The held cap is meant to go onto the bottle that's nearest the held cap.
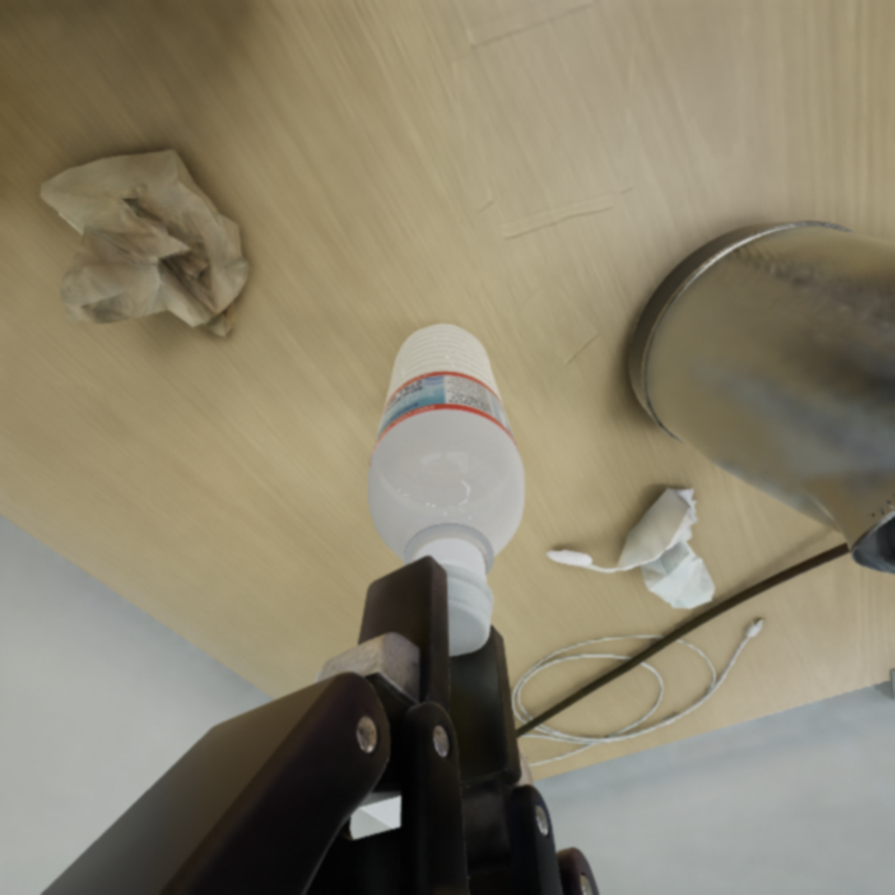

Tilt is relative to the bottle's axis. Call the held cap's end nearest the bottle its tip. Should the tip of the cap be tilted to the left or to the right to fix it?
The tip should be tilted to the left.

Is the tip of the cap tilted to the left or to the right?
The tip is tilted to the right.

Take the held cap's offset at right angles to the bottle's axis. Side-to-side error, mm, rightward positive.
-1.5 mm

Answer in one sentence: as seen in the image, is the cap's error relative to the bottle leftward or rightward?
Its error is leftward.

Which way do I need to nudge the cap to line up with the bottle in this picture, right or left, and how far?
Right, 1.5 mm

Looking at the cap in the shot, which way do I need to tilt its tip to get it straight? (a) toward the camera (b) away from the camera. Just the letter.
b

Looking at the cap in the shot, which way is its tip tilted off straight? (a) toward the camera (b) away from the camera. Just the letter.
a
